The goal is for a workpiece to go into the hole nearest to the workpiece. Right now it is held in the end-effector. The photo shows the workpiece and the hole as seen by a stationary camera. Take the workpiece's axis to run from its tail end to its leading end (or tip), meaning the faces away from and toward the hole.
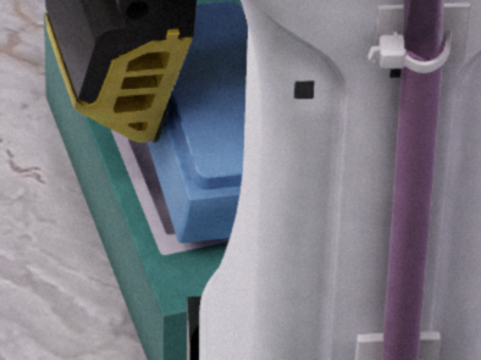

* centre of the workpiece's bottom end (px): (205, 144)
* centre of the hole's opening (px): (193, 137)
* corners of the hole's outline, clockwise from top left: (98, 67), (218, 43), (290, 209), (166, 235)
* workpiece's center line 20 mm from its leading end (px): (217, 97)
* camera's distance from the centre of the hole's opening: 101.3 cm
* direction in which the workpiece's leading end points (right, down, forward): [-0.14, 0.63, 0.76]
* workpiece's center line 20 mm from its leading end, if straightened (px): (206, 91)
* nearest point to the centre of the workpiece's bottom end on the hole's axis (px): (193, 115)
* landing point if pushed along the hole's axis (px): (205, 166)
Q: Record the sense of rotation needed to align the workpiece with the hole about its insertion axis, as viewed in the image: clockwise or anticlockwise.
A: anticlockwise
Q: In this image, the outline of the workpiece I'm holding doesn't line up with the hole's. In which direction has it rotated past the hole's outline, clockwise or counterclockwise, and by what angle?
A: Clockwise, 2°.
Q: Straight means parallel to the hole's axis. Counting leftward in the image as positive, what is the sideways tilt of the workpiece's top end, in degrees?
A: -8°
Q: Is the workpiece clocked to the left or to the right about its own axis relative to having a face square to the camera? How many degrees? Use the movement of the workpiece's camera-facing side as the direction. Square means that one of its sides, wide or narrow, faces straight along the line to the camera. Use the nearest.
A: right, 25 degrees
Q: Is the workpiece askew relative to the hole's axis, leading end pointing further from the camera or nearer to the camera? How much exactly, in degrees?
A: further, 5 degrees
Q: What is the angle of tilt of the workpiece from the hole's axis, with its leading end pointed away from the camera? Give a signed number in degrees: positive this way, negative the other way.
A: 5
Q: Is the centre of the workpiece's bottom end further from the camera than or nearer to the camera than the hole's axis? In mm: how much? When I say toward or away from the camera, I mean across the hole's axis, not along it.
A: nearer, 10.9 mm
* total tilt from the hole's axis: 10 degrees
